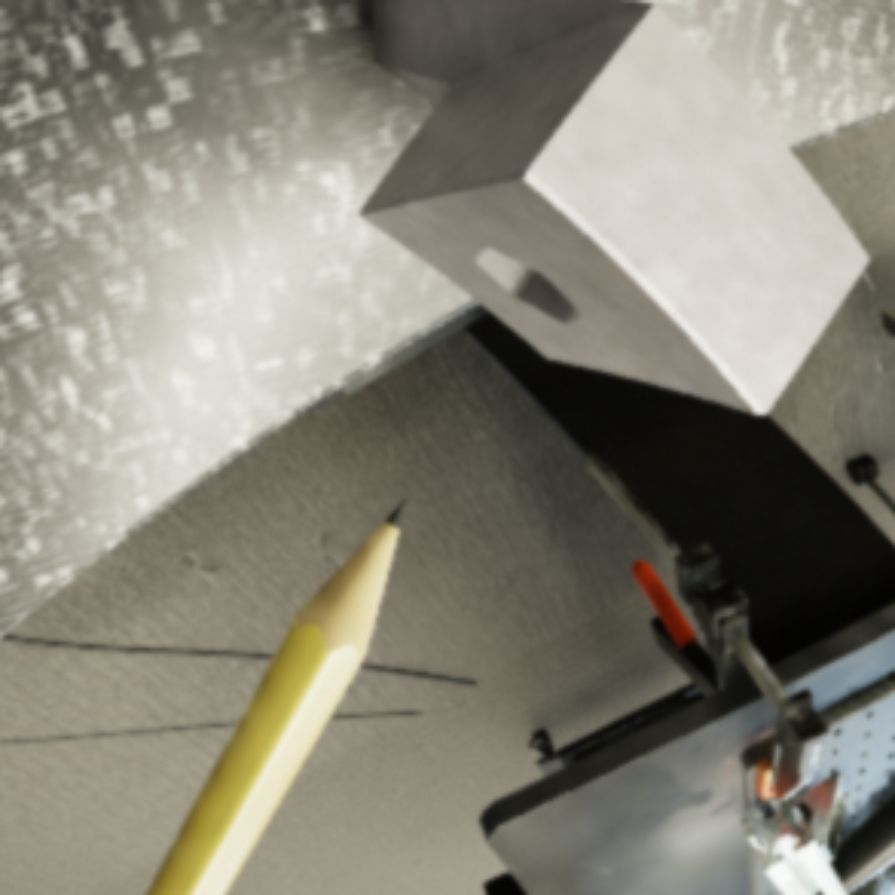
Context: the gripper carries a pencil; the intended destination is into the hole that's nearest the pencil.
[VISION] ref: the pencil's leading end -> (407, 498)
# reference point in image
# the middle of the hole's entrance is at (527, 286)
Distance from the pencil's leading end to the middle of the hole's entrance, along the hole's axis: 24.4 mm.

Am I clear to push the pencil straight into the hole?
No. Swing the pencil's rear end 5° left, pivoting on its leading end. Shift the pencil 2.1 mm left. Then push it straight in.
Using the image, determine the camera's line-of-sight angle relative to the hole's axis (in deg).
73°
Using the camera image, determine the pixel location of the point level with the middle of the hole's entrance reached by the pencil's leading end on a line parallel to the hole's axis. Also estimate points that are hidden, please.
(546, 299)
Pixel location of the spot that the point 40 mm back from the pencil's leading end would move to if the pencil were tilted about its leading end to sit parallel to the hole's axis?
(192, 815)
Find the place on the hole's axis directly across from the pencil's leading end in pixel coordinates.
(388, 486)
